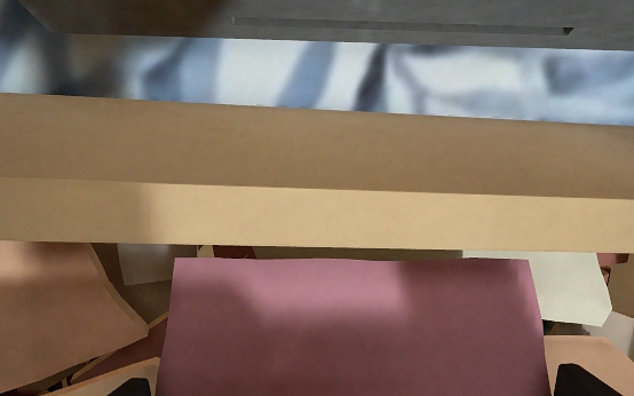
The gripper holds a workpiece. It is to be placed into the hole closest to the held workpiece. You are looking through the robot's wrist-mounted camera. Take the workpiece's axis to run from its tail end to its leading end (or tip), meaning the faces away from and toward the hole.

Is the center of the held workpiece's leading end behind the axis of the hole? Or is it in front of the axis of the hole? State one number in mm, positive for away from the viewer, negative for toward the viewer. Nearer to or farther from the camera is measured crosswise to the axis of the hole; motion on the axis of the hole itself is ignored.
1.6
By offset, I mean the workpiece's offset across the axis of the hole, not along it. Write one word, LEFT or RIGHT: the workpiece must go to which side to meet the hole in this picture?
RIGHT
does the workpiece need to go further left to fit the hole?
no
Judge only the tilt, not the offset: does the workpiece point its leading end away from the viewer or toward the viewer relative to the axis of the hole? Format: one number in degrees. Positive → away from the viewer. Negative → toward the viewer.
13.5
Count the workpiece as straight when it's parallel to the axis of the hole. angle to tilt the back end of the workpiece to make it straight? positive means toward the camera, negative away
-13.5°
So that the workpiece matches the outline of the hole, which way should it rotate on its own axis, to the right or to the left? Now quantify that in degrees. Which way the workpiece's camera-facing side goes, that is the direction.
right, 2.8 degrees
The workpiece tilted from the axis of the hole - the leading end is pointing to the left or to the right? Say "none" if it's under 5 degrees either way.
none
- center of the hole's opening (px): (402, 26)
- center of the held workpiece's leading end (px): (350, 259)
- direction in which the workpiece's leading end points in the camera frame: [0.01, -0.90, 0.43]
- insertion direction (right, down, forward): [0.03, -0.98, 0.21]
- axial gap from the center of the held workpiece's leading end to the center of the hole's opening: 48.2 mm
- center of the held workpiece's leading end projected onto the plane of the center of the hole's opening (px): (355, 29)
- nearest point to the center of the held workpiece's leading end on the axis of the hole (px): (400, 260)
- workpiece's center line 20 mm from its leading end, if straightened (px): (348, 366)
